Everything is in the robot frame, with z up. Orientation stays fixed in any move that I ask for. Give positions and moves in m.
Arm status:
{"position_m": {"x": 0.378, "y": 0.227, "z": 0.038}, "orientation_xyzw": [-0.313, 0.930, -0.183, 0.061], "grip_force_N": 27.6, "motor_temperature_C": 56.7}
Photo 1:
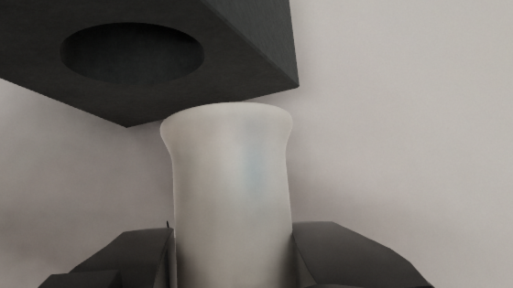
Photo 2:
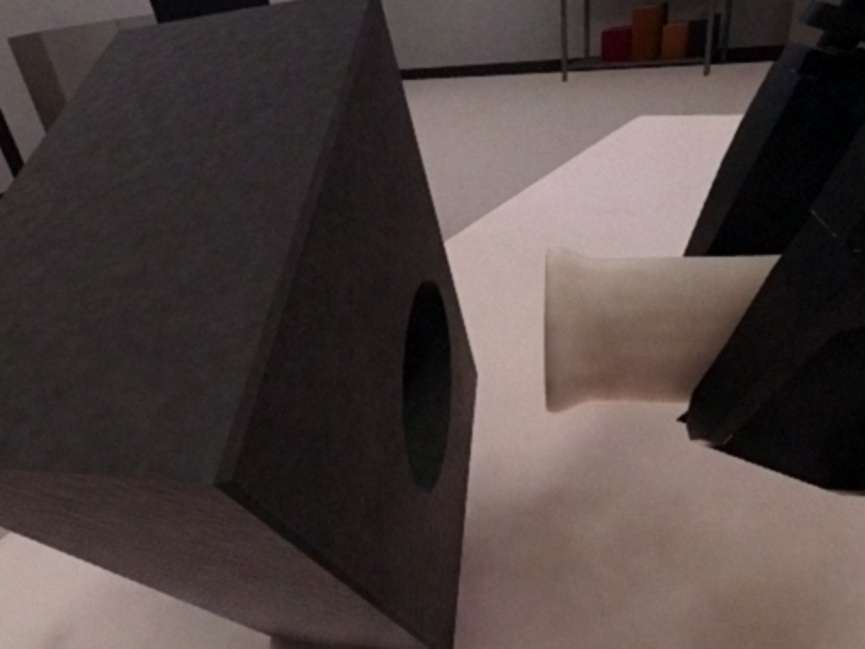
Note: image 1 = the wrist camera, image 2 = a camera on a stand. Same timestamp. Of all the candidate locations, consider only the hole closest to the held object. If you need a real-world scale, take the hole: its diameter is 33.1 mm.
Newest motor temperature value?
56.7 C
